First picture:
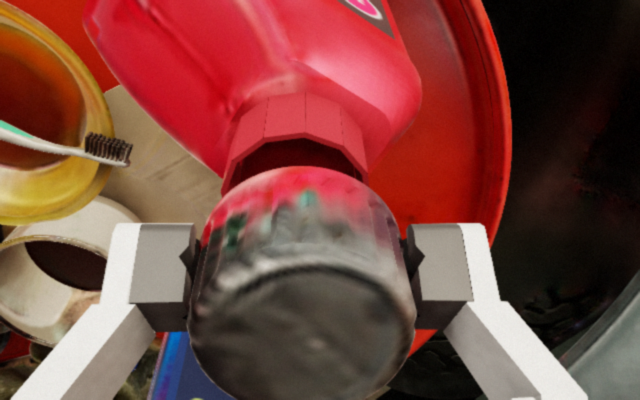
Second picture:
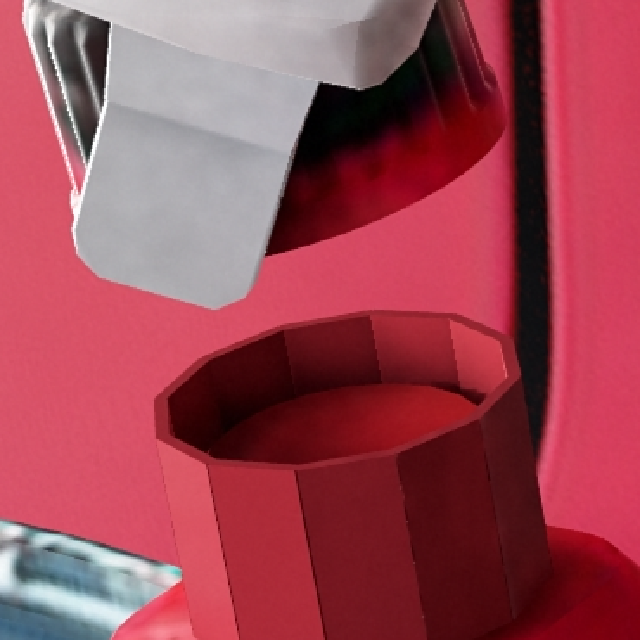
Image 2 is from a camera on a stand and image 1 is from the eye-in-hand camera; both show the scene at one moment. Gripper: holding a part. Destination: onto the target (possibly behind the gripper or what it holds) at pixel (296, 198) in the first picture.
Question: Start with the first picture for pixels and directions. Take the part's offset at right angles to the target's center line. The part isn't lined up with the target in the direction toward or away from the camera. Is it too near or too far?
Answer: Too near
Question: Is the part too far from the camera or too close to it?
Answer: Too close to the camera, by 0.7 mm.
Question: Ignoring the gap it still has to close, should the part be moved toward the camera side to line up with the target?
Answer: No
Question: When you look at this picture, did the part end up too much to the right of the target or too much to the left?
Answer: right
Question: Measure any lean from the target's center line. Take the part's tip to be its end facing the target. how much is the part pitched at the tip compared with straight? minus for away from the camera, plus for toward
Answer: -7°
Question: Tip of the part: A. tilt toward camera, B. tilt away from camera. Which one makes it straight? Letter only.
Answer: A
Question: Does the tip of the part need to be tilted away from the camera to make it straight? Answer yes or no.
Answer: no
